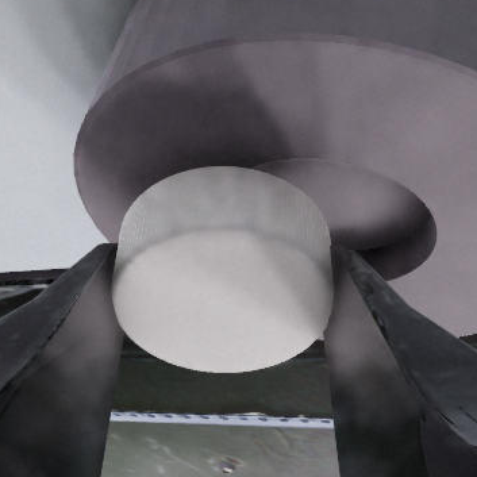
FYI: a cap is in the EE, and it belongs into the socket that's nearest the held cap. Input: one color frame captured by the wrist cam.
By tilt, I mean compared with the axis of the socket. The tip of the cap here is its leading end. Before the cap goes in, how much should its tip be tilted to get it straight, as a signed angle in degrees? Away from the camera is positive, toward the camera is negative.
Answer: -13.9°
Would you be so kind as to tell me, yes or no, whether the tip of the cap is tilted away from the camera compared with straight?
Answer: Yes
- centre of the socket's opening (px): (322, 229)
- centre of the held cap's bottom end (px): (225, 246)
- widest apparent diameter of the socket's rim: 226 px
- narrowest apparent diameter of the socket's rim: 124 px
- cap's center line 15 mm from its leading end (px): (222, 304)
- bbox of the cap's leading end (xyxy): [120, 165, 330, 315]
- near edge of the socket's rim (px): (340, 161)
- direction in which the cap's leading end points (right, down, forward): [0.00, -0.60, 0.80]
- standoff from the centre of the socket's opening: 8.1 mm
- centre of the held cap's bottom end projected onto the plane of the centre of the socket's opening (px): (232, 214)
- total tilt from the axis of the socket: 16.3°
